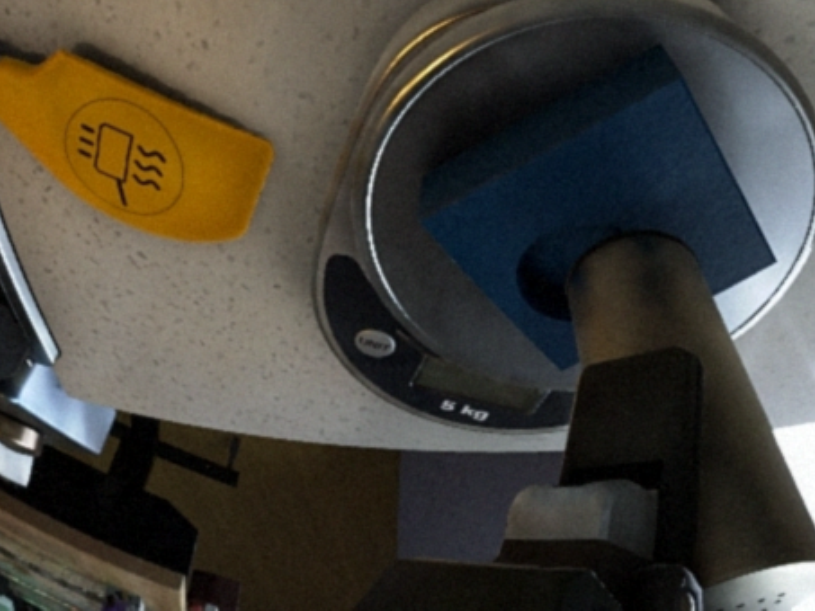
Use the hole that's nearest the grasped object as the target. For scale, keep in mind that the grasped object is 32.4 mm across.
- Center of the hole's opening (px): (582, 275)
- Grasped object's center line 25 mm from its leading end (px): (657, 359)
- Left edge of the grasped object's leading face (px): (567, 299)
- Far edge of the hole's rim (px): (595, 319)
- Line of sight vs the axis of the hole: 42°
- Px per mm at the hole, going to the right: 3.8
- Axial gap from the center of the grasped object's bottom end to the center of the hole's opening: 14.3 mm
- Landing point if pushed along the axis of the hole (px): (622, 246)

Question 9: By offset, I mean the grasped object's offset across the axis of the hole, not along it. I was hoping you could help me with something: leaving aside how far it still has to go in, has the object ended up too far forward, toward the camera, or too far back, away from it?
forward

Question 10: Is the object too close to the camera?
Yes.
